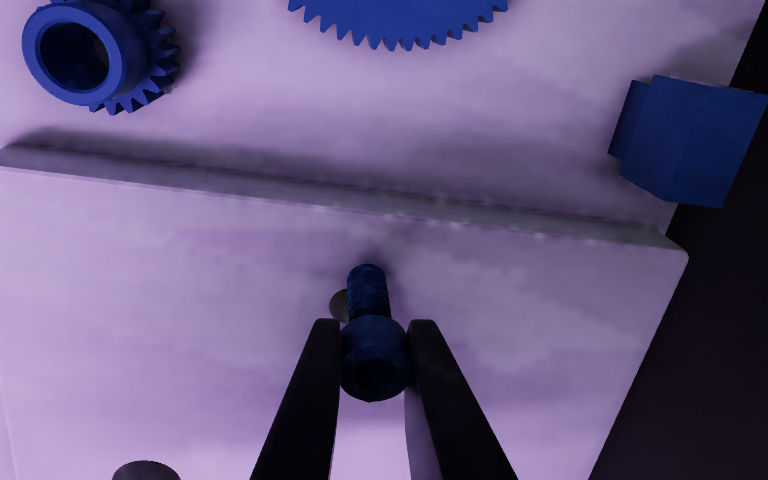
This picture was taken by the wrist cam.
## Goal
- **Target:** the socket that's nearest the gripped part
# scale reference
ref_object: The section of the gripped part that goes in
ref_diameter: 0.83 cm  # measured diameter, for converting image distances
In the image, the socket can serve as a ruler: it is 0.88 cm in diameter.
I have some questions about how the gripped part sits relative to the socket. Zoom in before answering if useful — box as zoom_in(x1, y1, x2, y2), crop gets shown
zoom_in(250, 170, 470, 390)
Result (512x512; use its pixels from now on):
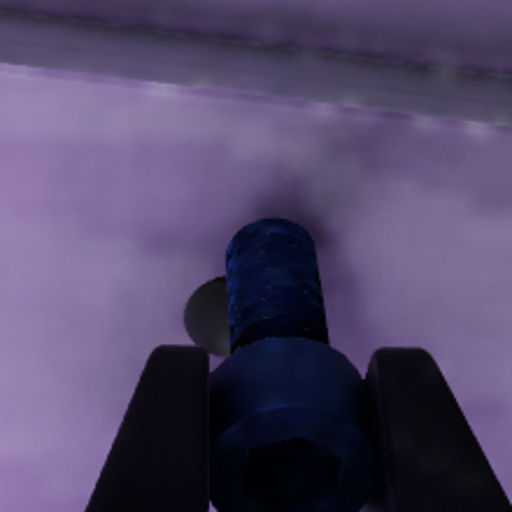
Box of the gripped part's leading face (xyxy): [225, 213, 315, 289]
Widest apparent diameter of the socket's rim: 95 px
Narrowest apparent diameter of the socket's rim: 80 px
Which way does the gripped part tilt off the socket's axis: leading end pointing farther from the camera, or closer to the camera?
Closer
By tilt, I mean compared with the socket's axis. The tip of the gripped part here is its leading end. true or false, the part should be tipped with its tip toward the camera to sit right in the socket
false
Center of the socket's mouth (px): [232, 317]
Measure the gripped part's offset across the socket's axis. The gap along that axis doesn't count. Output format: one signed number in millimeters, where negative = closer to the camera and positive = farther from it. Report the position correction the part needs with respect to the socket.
8
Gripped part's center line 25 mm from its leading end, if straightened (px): [290, 421]
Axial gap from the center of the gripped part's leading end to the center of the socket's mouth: 2 mm
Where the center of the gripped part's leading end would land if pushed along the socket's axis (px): [269, 243]
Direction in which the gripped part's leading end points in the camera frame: [-0.08, -0.49, 0.87]
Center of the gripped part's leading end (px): [270, 252]
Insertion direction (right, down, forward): [-0.09, -0.42, 0.90]
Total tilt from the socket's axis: 4°
